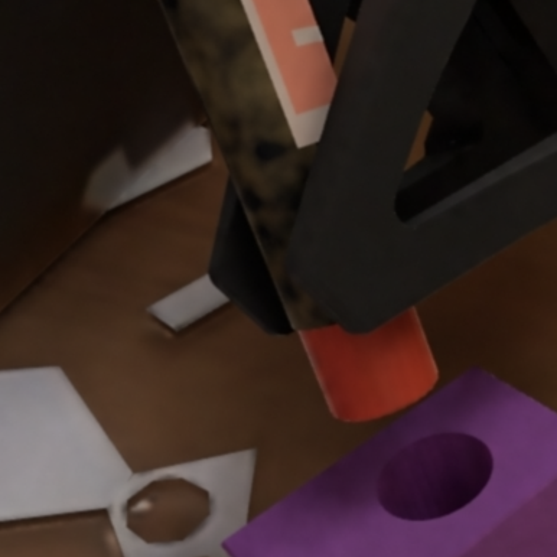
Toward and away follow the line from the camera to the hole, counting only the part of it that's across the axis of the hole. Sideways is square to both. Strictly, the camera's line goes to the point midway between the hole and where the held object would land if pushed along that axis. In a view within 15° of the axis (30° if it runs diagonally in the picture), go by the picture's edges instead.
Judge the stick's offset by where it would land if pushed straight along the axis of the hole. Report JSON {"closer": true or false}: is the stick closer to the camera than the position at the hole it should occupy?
{"closer": false}

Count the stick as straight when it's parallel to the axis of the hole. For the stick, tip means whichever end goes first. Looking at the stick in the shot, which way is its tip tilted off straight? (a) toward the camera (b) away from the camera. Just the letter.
a

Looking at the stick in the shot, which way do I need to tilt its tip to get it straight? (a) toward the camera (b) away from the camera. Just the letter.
b

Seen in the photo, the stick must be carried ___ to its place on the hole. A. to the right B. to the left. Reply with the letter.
A
